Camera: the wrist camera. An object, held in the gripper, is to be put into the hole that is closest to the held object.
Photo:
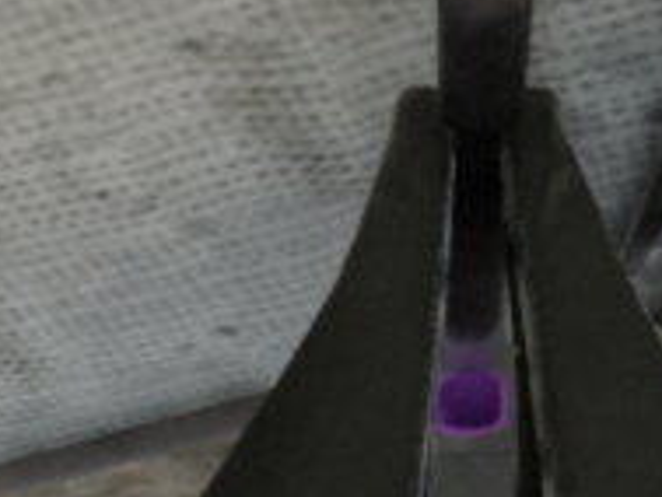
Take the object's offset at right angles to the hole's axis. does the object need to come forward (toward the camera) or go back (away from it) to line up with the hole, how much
forward, 3 mm
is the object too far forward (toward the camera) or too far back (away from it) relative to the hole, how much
too far back, 3 mm
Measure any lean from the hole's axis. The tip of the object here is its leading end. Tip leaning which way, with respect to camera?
Away from the camera.
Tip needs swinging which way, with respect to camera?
Toward the camera.
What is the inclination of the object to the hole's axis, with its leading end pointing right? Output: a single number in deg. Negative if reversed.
-4
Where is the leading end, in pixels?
(467, 368)
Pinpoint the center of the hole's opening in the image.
(470, 401)
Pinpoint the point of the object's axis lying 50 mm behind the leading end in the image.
(474, 211)
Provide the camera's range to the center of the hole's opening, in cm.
18.1 cm
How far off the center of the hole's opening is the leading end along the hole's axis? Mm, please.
5 mm
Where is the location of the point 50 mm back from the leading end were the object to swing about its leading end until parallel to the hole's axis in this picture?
(437, 144)
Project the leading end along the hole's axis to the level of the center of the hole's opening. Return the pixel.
(470, 385)
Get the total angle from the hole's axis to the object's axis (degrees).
13°
